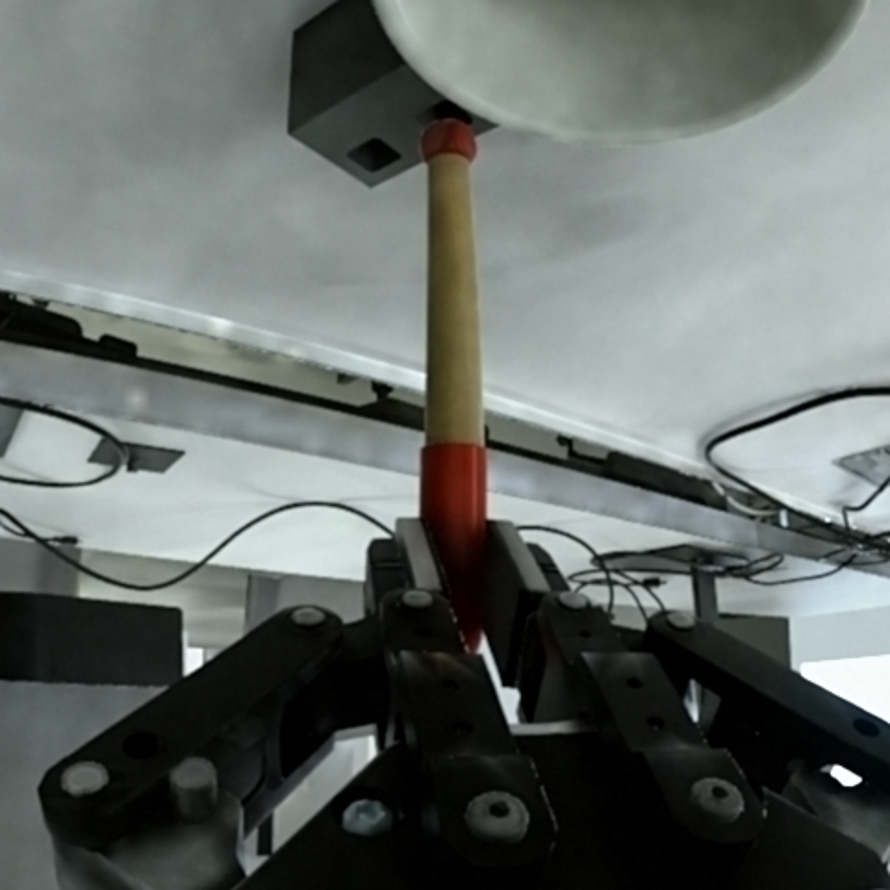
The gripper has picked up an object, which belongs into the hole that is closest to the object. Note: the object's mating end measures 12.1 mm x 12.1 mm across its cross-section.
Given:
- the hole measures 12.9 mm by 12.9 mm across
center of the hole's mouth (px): (444,118)
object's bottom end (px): (447,127)
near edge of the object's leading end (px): (446,114)
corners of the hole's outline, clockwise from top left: (411,116), (448,97), (476,121), (439,139)
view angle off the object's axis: 55.5°
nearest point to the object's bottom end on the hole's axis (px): (446,145)
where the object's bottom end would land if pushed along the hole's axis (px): (444,100)

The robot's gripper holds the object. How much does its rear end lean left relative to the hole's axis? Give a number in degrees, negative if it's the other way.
2.3

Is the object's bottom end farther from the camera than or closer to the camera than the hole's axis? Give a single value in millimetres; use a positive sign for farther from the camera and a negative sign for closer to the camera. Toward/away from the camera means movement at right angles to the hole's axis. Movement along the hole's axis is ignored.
-7.5

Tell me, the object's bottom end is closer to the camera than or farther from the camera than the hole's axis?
closer

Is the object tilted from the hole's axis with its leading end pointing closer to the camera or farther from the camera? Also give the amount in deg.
7.4° closer

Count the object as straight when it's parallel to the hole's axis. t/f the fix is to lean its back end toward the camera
true
